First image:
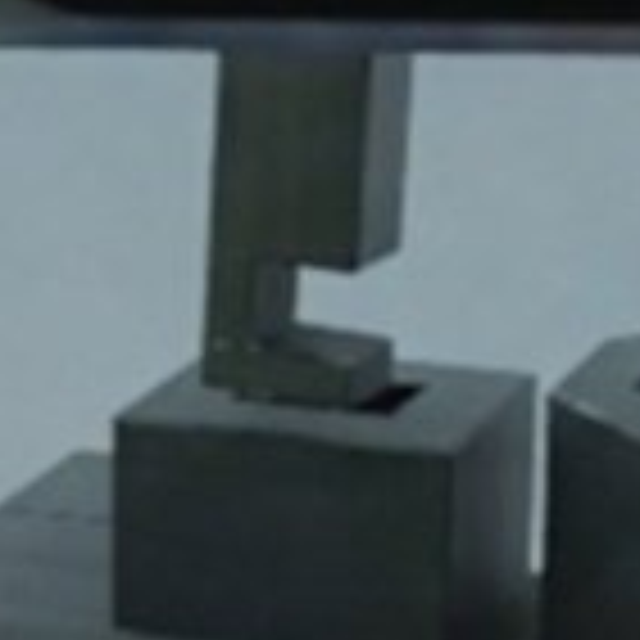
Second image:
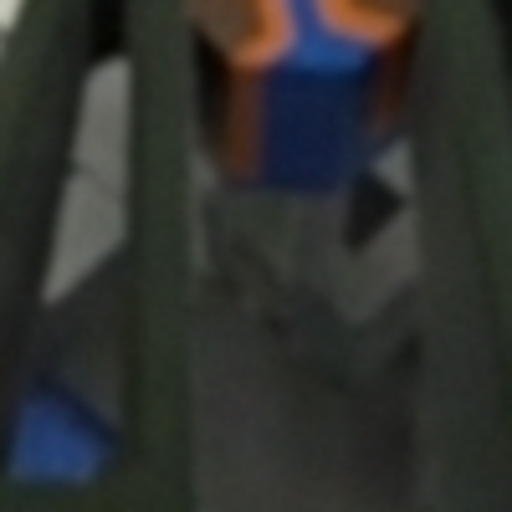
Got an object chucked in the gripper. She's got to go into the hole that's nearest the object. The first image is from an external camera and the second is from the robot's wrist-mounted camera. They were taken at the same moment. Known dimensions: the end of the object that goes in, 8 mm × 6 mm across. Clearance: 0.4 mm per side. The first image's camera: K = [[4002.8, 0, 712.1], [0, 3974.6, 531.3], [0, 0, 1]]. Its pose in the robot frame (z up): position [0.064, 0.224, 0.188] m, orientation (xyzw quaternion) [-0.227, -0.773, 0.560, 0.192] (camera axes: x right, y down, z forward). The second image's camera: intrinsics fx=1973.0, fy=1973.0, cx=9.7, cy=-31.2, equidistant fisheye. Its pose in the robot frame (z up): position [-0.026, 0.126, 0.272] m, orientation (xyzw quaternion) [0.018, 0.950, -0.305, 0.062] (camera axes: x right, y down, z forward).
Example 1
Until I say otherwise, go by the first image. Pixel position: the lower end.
[295, 386]

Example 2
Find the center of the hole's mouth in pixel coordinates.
[330, 392]

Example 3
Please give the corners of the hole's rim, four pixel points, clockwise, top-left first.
[227, 400], [271, 368], [430, 385], [391, 418]

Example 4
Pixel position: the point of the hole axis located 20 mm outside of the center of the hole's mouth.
[335, 11]

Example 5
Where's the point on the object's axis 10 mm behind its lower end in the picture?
[308, 190]

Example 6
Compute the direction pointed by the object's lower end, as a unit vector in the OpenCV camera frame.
[-0.09, 0.95, 0.29]

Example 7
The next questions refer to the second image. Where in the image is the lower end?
[278, 260]

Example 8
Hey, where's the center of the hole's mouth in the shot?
[344, 196]

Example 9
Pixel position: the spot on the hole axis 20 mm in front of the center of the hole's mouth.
[348, 62]

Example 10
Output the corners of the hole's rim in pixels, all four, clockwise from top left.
[276, 190], [333, 137], [413, 201], [356, 256]

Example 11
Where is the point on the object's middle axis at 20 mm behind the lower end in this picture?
[287, 134]

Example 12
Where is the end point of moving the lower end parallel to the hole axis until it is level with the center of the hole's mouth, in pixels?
[278, 276]

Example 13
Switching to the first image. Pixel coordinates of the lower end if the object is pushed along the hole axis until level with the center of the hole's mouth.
[295, 439]

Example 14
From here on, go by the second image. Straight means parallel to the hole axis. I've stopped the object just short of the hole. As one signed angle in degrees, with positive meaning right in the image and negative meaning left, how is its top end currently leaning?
3°

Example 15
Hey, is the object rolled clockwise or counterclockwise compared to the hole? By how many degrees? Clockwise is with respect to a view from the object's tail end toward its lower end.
5° clockwise

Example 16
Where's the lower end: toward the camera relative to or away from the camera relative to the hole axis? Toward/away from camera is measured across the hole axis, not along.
toward

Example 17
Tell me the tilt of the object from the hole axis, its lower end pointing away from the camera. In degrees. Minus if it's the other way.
1

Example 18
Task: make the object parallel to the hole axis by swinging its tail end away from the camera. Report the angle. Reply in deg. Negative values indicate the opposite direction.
1
